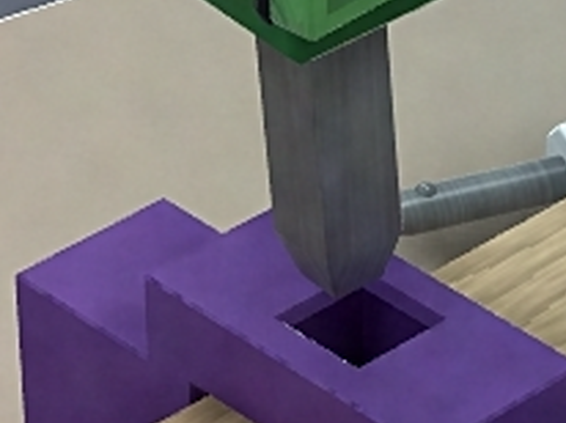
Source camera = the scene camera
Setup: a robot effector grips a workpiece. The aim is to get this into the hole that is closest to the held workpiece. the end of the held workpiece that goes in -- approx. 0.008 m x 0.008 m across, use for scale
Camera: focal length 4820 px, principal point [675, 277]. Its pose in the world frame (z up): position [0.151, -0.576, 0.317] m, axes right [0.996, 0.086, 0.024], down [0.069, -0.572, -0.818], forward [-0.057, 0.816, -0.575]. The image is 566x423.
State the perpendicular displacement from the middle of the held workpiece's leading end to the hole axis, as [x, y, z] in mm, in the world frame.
[1.2, 1.7, 0.0]

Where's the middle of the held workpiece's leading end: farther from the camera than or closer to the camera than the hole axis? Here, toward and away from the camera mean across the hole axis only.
Closer

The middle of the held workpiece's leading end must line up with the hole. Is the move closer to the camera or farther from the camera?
Farther

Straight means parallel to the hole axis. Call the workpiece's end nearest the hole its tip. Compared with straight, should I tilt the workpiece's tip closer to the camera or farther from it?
Closer to the camera.

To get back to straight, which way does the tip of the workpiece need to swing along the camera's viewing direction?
Toward the camera

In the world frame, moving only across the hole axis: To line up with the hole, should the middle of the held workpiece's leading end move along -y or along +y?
+y

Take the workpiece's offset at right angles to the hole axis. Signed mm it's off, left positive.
1.5 mm

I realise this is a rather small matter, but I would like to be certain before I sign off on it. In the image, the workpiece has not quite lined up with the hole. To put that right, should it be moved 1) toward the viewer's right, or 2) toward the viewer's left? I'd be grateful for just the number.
1

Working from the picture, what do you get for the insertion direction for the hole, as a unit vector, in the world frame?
[0.00, 0.00, -1.00]

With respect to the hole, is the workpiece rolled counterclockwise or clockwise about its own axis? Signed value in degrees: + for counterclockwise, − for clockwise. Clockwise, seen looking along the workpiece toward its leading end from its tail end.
-6

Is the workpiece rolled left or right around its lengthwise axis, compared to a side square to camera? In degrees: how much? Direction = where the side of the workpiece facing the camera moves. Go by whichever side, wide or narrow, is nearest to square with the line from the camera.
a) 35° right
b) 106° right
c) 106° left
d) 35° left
a

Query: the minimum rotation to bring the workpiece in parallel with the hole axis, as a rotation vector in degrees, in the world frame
[-2, 3, 0]

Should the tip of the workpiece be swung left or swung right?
It should be swung left.

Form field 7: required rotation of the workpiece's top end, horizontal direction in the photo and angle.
Right, 3°
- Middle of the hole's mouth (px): [360, 318]
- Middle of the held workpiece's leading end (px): [342, 276]
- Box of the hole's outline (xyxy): [283, 273, 437, 363]
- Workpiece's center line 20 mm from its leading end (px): [325, 82]
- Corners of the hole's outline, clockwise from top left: [283, 317], [362, 273], [437, 318], [358, 363]
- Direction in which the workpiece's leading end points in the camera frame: [0.03, 0.80, 0.60]
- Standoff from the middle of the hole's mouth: 5.5 mm
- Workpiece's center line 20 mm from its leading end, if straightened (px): [338, 78]
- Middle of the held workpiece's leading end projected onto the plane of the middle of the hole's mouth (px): [343, 328]
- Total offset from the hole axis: 2.1 mm
